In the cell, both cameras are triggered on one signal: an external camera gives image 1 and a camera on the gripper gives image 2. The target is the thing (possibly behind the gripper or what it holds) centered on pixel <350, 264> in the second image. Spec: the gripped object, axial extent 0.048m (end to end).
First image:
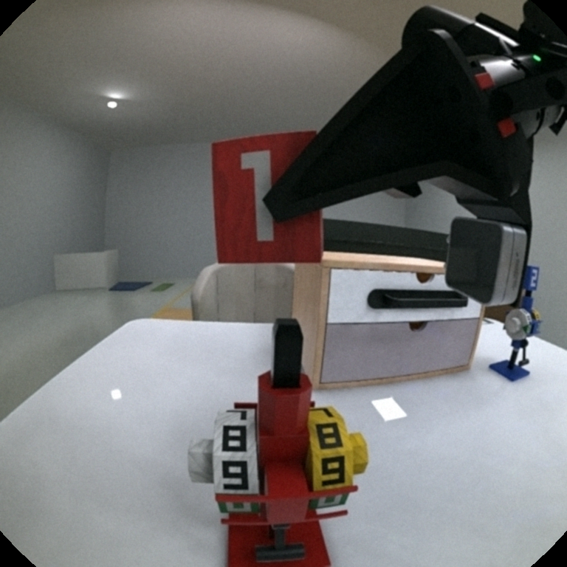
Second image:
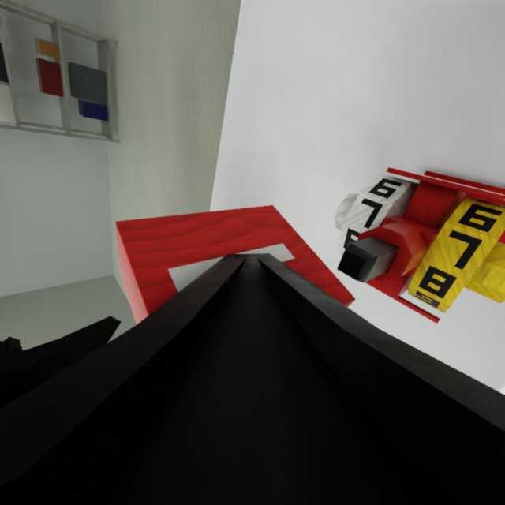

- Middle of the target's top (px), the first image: (287, 321)
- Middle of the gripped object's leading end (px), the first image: (272, 259)
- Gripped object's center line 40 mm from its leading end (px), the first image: (268, 160)
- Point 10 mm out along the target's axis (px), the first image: (288, 298)
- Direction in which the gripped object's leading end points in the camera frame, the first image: [0.04, 0.96, 0.26]
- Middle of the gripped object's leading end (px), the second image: (295, 265)
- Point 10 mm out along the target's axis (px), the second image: (337, 270)
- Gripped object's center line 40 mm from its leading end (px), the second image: (175, 302)
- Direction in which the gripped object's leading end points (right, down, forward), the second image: [0.81, -0.19, 0.56]
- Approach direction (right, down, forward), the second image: [0.73, -0.16, 0.66]
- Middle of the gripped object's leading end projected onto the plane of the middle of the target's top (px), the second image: (335, 253)
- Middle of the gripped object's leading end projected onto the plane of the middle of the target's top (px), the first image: (270, 320)
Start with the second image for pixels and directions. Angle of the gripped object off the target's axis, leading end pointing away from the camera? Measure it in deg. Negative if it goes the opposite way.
-7
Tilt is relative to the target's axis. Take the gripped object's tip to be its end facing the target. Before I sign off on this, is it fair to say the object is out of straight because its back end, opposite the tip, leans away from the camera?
Yes
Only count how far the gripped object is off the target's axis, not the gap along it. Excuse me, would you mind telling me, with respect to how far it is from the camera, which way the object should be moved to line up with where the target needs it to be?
Nearer the camera
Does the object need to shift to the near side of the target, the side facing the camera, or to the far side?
near
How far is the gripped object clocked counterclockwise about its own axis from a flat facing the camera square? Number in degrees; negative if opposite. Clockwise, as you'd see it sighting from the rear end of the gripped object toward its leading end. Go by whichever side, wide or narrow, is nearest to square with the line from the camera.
29
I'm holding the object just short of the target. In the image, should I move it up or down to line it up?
down
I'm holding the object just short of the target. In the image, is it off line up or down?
up
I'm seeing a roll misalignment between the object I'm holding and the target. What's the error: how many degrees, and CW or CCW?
13° CW
